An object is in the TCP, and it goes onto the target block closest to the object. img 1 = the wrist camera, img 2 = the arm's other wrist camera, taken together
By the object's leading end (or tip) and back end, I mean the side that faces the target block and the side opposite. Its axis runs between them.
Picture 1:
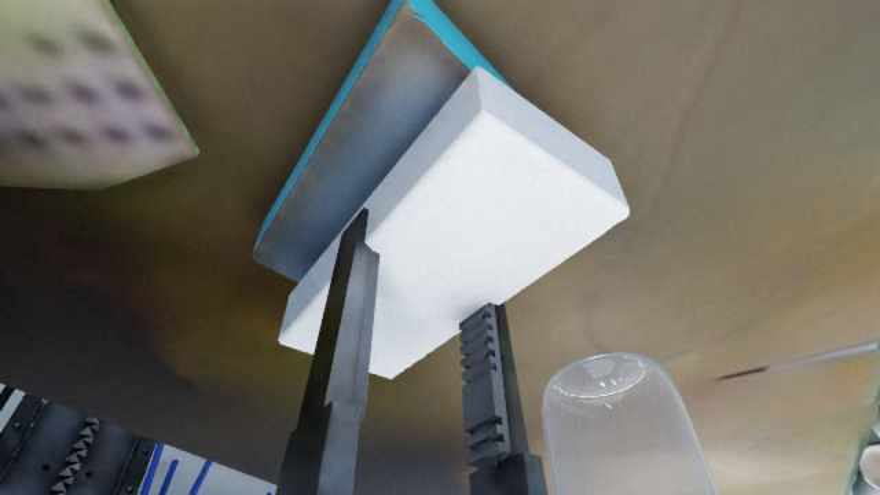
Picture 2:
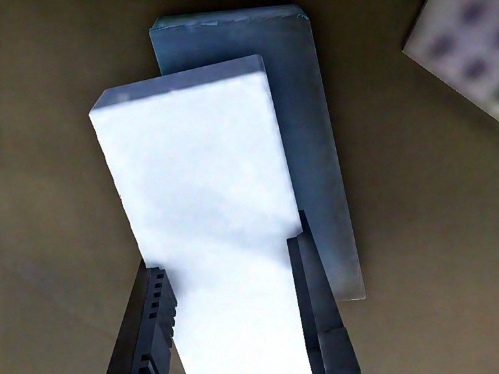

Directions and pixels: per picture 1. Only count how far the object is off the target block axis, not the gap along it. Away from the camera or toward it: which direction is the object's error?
Away from the camera.
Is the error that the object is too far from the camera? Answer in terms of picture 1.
Yes
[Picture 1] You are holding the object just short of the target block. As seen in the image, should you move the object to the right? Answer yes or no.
No
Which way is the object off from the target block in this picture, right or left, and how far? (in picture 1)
Right, 18 mm
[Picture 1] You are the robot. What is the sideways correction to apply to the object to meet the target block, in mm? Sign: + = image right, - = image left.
-18 mm
